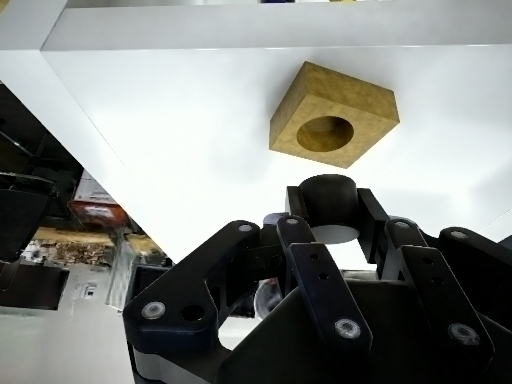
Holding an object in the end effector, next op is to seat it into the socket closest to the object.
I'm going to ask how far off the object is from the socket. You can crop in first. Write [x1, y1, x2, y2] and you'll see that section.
[210, 70, 410, 270]
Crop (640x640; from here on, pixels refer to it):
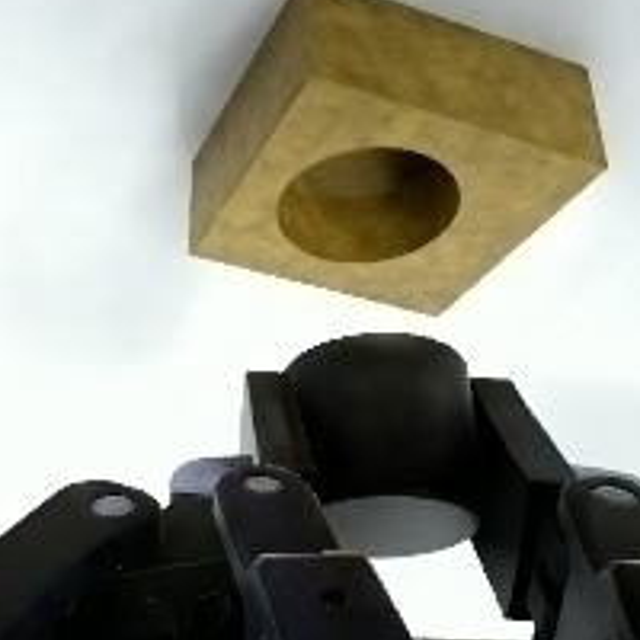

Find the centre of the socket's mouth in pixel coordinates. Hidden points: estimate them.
(366, 209)

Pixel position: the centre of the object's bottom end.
(372, 377)

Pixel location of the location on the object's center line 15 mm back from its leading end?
(377, 461)

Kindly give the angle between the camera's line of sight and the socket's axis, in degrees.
52

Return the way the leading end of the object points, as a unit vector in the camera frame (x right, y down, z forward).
[0.05, -0.89, 0.46]

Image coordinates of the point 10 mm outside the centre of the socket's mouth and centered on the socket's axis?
(369, 256)

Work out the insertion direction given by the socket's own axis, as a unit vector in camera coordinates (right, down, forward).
[0.05, -0.88, 0.48]

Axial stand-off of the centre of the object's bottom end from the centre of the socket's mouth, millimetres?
30.9 mm

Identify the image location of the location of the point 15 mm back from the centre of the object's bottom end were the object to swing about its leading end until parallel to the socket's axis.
(377, 461)

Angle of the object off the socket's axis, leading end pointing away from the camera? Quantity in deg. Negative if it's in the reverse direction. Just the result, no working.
-1

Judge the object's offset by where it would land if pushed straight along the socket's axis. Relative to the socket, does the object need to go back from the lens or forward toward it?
Forward toward the lens, 4.8 mm.

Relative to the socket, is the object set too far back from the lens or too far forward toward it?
Too far back from the lens, 4.8 mm.
